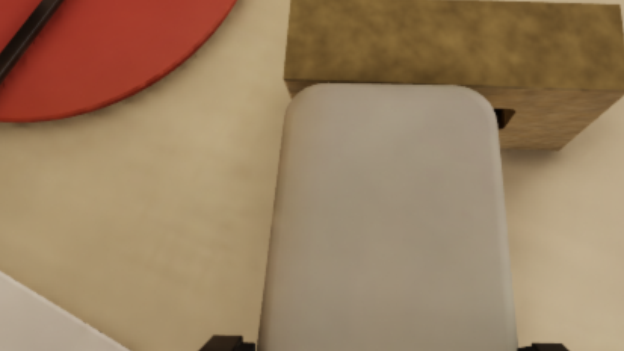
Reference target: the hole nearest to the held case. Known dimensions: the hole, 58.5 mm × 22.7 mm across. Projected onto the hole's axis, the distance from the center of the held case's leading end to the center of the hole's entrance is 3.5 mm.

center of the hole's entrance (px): (418, 117)
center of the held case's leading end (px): (390, 99)
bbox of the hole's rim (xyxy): [326, 102, 517, 130]
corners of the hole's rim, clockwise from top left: (326, 102), (517, 109), (502, 130), (330, 124)
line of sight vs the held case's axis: 60°
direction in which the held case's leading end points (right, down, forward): [0.04, -0.85, 0.53]
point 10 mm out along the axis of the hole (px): (418, 147)
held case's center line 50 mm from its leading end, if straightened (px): (385, 286)
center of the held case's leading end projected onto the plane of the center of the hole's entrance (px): (390, 87)
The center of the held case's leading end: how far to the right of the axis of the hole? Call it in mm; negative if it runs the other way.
-8.7
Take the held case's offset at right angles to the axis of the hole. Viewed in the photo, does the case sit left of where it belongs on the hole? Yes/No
Yes
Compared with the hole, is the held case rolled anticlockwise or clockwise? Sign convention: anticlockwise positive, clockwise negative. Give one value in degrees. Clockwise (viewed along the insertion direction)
1
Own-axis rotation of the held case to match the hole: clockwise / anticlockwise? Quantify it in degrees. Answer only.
clockwise, 1°
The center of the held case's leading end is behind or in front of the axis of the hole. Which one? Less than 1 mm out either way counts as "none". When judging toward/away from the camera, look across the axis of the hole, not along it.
in front
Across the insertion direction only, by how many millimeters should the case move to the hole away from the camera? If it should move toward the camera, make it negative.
+26.8 mm
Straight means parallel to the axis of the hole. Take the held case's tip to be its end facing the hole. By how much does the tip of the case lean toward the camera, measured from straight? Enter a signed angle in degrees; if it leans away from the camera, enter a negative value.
-11°
